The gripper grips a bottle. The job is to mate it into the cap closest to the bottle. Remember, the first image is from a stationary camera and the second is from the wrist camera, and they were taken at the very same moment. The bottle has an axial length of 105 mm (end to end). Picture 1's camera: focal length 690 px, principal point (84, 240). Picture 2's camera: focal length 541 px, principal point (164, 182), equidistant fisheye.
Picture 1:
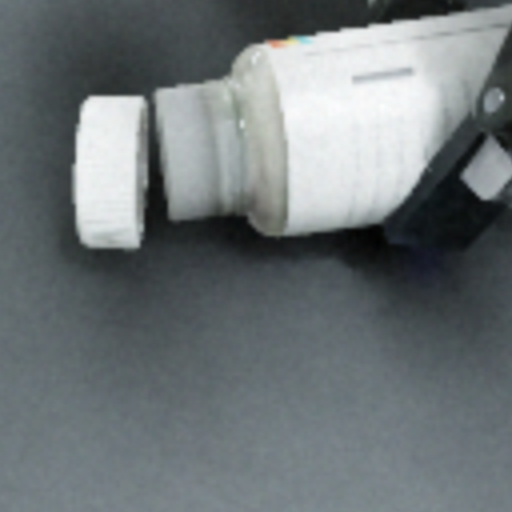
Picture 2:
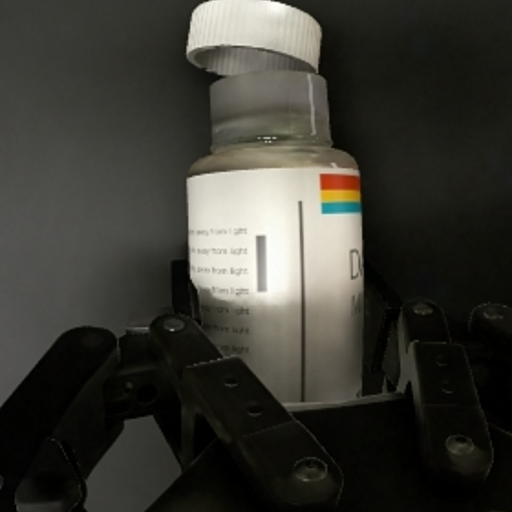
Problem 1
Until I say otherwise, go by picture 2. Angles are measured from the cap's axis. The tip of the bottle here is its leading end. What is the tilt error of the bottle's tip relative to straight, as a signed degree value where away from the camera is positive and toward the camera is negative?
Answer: +2°
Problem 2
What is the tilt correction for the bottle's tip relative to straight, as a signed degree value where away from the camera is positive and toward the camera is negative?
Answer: -2°
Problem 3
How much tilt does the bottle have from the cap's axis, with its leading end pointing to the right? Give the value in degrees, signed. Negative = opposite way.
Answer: -11
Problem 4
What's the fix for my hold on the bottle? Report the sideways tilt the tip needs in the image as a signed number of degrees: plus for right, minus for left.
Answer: 11°
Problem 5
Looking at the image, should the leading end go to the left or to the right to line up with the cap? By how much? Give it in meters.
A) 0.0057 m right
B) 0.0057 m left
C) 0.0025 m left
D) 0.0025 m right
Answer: B
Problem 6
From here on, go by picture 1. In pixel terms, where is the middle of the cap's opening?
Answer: (141, 173)
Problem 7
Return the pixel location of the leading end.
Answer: (163, 156)
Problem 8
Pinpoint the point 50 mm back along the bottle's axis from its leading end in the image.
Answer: (355, 129)
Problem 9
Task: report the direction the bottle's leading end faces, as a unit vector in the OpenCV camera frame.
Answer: [-0.99, 0.13, 0.08]
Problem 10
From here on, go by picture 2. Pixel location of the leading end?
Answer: (267, 86)
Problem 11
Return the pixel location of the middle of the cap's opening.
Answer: (251, 66)
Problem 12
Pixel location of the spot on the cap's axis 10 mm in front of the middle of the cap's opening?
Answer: (247, 98)
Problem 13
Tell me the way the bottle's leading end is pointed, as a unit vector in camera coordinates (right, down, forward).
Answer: [-0.03, -1.00, 0.08]
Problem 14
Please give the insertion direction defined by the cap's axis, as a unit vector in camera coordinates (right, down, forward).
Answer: [0.15, -0.99, 0.03]
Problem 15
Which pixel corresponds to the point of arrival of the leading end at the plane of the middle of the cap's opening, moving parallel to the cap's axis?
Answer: (270, 68)
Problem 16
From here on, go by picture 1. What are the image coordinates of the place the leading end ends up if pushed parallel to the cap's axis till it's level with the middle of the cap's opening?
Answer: (142, 156)
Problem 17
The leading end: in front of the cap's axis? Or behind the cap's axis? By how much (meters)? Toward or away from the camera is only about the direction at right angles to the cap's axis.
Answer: Behind, 0.0033 m
